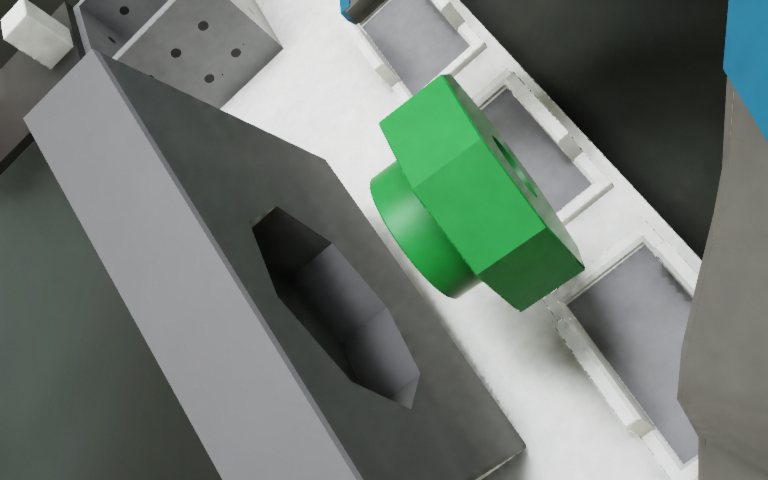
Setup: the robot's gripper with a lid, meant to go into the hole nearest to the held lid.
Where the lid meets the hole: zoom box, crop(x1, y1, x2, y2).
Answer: crop(160, 10, 630, 480)
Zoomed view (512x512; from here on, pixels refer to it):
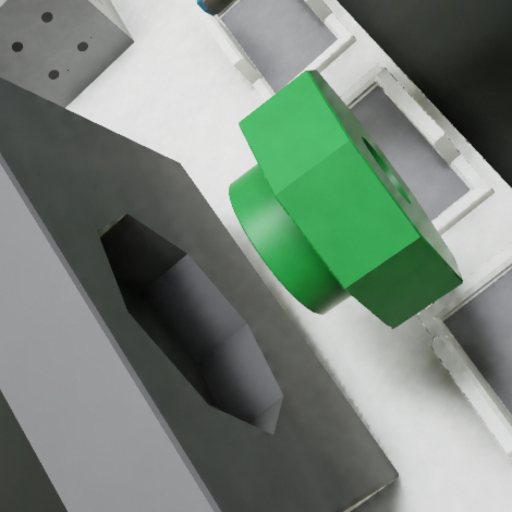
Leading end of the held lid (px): (277, 248)
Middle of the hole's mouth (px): (196, 318)
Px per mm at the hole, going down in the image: 5.6
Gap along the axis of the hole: 20 mm
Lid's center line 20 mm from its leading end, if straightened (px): (367, 175)
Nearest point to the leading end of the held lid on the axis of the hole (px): (280, 250)
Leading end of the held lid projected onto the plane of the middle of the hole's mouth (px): (194, 317)

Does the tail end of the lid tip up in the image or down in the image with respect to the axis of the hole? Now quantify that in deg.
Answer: Down, 3.5°
